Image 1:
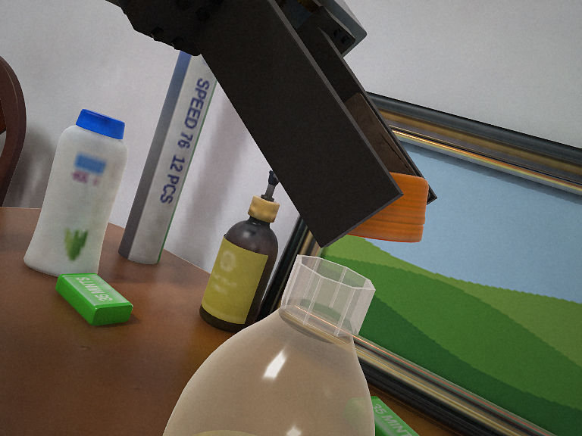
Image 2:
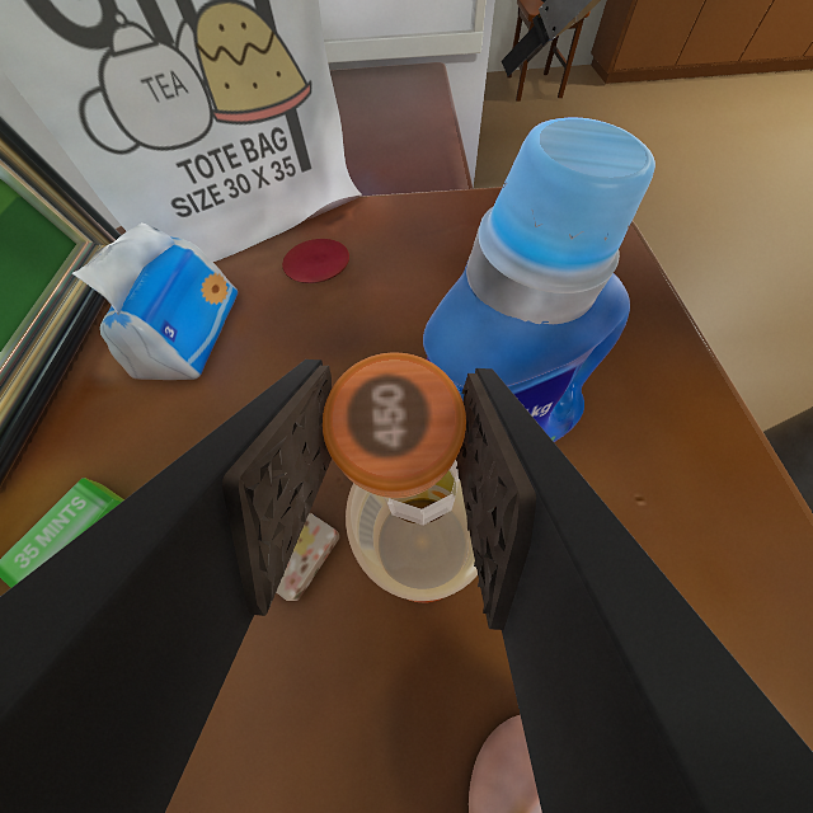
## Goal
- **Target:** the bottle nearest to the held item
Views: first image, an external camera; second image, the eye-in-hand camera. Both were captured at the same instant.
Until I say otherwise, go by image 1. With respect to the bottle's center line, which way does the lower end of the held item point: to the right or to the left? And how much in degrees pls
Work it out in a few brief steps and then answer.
Lower end at (368, 232)
10 mm back along its center line: (373, 200)
If it were straight, that would be at (380, 202)
The difference has a component of 6.9 px to the left
At about 3.3 px/mm, that's 6.9 / 3.3 = 2.1 mm
Its tail end leans asin(2.1 / 10) = 12° that way, so its lower end points to the right
Final answer: Right, 12 degrees
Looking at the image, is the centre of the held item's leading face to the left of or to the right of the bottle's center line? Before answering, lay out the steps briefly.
Lower end at (368, 232), bottle at (335, 271)
Gap along the axis ≈ 14.4 mm
Pushed straight on, it lands at (352, 275)
Its miss has a component of 17.1 px to the right
Scale that way ≈ 3.25 px/mm
Offset = 17.1 / 3.25 = 5.3 mm
Final answer: Right
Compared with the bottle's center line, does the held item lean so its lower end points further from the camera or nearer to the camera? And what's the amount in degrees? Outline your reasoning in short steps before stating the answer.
If it were straight, the held item would be seen about 84° from end-on
It's seen about 84° from end-on
Its tail end leans 84 - 84 = 0°
Final answer: 0 degrees
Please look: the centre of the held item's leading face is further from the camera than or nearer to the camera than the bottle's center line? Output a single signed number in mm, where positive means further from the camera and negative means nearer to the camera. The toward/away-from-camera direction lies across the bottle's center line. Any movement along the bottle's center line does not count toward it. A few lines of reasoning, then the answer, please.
Image 1: lower end at (368, 232), bottle at (335, 271)
Image 2: lower end at (396, 435), bottle at (418, 468)
Let g be the gap along the axis, d the offset away from image 1's camera, and s the offset to the right in image 1
s ≈ 5.3 mm
In image 1 it looks 15.0 mm out along the axis: 0.98 g + 0.22 d = 15.0
In image 2 it looks -5.3 mm across the axis (right is positive): -0.97 d - 0.24 s = -5.3
Solving: g = 14.4 mm, d = 4.2 mm
Final answer: 4.2
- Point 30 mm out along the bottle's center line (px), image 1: (370, 179)
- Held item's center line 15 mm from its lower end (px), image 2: (394, 419)
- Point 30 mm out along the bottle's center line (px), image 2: (416, 420)
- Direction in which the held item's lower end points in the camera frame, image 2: [0.00, 0.31, 0.95]
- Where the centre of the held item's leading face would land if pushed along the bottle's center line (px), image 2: (400, 455)
